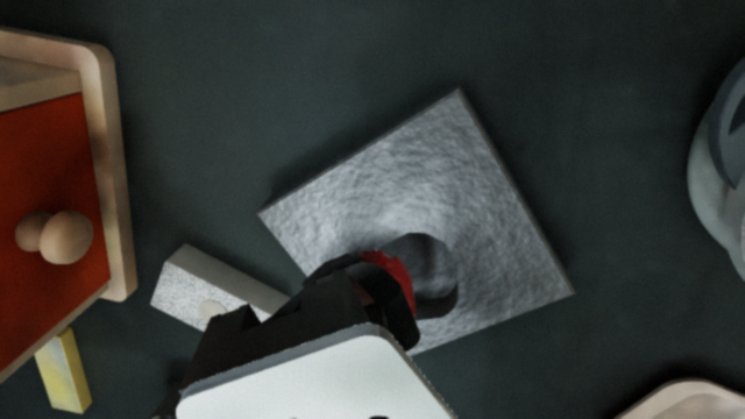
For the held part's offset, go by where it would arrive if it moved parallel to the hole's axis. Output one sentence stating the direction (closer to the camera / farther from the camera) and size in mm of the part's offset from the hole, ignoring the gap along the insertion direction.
The part is 8.1 mm farther from the camera.
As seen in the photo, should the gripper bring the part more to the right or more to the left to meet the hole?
It should bring it more to the right.
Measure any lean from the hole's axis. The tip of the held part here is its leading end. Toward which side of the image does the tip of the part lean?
Left
